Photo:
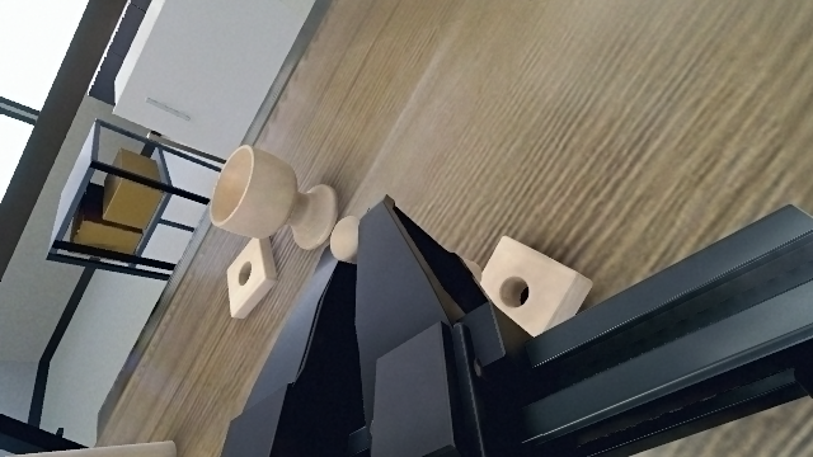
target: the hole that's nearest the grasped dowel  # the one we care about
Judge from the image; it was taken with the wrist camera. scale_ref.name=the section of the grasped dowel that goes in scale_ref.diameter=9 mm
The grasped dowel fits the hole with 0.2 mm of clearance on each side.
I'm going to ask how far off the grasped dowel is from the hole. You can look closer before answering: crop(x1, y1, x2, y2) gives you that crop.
crop(410, 230, 540, 360)
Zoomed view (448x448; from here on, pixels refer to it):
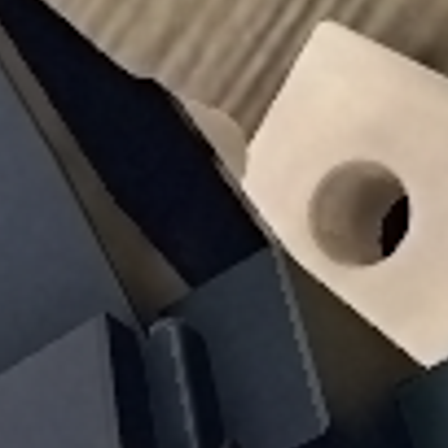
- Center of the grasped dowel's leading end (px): (201, 160)
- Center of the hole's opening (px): (356, 212)
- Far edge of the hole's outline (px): (310, 195)
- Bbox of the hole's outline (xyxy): [307, 160, 407, 265]
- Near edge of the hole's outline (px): (405, 230)
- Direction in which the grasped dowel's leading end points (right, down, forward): [0.61, 0.25, 0.75]
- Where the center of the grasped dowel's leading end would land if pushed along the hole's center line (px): (317, 202)

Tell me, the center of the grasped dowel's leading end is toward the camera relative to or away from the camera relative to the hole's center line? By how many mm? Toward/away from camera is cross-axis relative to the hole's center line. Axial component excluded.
Away, 4.1 mm
